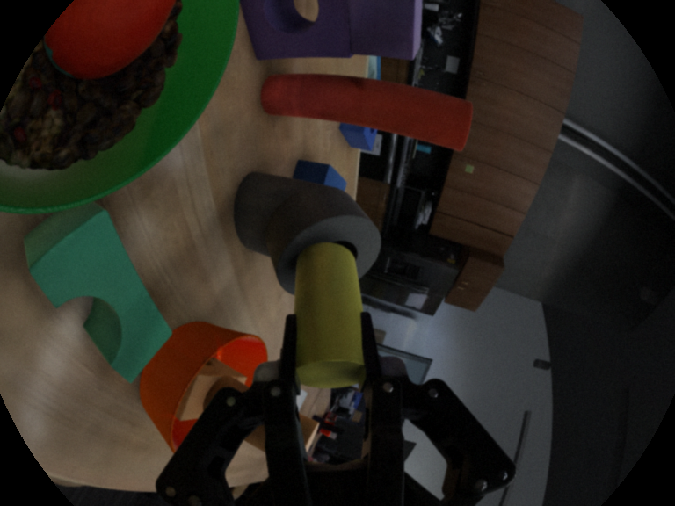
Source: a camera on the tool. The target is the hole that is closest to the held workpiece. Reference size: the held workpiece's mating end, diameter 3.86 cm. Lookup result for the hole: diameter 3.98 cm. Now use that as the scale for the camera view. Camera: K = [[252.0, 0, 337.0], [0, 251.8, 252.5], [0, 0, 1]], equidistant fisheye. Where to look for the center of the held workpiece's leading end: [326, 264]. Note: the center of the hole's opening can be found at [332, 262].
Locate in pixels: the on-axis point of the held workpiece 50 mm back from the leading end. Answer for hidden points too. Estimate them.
[328, 332]

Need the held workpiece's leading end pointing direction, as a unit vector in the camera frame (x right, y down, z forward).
[-0.06, -0.68, 0.73]

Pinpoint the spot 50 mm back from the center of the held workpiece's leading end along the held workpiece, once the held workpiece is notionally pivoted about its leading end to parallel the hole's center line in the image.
[359, 328]

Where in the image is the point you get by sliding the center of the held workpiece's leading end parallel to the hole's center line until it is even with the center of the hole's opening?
[322, 256]

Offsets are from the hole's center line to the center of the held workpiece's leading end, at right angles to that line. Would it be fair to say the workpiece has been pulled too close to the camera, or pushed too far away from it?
pulled

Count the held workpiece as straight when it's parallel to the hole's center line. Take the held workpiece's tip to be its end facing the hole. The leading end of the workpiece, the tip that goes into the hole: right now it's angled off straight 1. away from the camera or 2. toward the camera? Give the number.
1

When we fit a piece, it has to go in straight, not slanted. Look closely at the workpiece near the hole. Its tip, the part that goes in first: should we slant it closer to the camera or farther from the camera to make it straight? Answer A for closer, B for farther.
A

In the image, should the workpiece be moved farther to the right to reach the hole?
Yes

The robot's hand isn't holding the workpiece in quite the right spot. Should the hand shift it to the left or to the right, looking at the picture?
It should shift it to the right.
